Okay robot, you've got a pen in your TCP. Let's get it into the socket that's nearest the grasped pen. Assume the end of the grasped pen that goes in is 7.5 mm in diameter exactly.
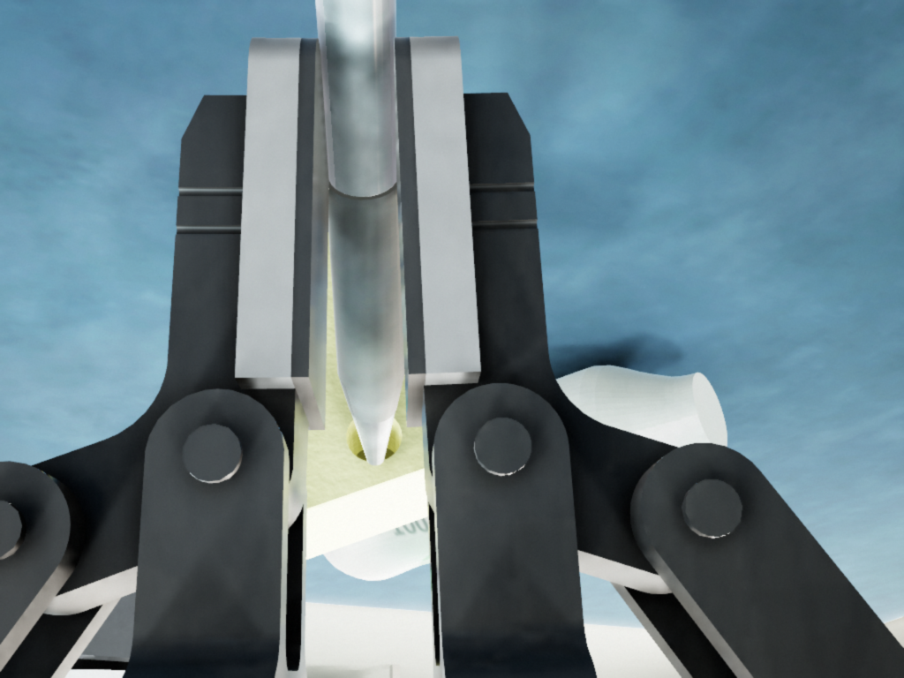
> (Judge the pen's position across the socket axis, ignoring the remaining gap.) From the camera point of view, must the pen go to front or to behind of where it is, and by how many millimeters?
To behind, 4.3 mm
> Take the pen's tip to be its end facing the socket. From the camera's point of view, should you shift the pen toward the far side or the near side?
The far side
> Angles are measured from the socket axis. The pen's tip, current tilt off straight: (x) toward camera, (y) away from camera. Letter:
x
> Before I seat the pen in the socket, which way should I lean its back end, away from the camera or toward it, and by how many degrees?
Toward the camera, by 15 degrees.
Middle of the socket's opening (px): (374, 435)
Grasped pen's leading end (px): (375, 458)
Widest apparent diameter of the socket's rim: 56 px
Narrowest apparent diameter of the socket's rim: 51 px
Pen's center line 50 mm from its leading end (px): (364, 208)
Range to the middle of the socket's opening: 16.9 cm
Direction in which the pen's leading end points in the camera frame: [-0.03, 0.70, 0.72]
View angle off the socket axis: 24 degrees
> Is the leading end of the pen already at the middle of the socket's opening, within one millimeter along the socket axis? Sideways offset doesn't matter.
Yes
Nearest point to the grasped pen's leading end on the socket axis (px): (374, 433)
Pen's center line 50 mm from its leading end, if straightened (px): (365, 289)
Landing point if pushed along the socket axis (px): (375, 460)
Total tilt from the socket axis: 15 degrees
